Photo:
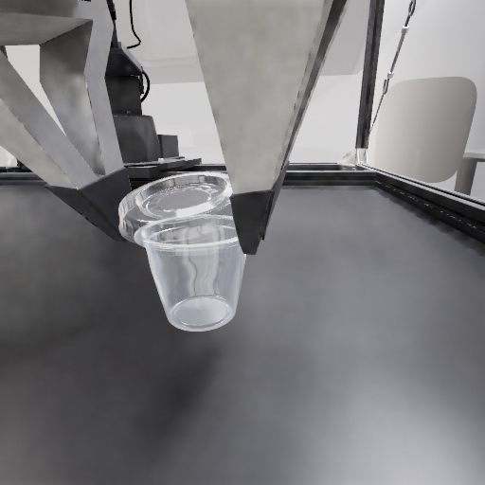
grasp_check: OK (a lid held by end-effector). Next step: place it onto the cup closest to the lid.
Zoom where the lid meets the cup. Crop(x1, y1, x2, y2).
crop(70, 100, 310, 340)
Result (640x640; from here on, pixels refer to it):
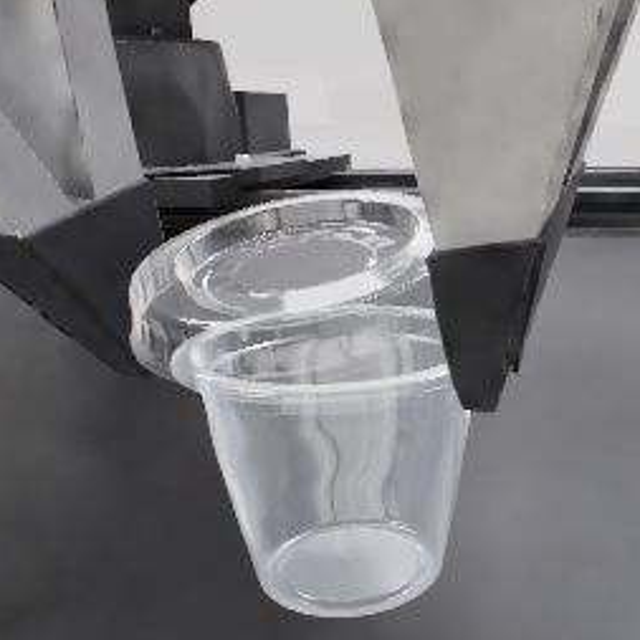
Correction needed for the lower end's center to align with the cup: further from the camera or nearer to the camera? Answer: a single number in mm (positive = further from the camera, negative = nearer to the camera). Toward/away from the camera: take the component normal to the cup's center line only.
-1.4
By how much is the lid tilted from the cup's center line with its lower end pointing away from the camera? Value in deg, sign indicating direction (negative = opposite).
12
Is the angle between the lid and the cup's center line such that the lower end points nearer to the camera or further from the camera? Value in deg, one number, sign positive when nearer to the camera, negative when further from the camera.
-12
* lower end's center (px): (310, 296)
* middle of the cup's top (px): (337, 339)
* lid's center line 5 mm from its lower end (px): (303, 262)
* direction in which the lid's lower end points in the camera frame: [0.11, 0.85, 0.52]
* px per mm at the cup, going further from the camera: 1.9
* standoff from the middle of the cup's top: 5.9 mm
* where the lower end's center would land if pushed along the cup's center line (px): (313, 338)
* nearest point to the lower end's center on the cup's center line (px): (334, 297)
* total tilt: 14 degrees
